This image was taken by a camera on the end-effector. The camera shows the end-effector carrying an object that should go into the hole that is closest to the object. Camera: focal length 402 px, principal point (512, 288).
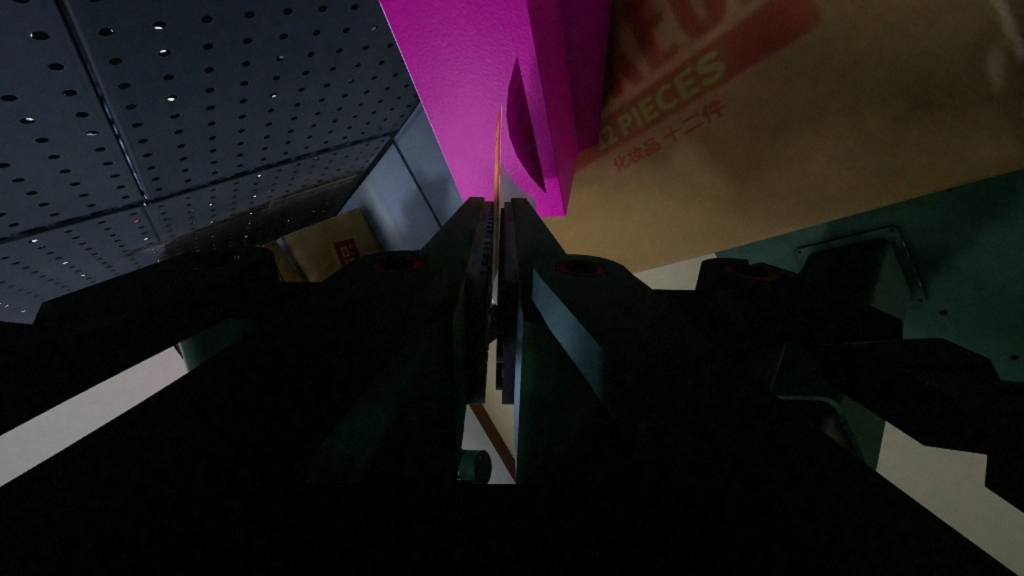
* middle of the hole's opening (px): (521, 135)
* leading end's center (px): (511, 161)
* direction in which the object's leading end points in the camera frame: [0.01, -0.94, 0.34]
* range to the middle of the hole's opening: 15.8 cm
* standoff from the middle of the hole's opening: 15.7 mm
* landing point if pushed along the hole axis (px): (520, 135)
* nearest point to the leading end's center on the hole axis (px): (512, 161)
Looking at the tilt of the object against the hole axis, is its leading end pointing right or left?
left
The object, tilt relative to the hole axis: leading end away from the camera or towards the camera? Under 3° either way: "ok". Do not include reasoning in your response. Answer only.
towards
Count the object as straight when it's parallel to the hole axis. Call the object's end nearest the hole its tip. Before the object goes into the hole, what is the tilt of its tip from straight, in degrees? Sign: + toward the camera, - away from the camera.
+13°
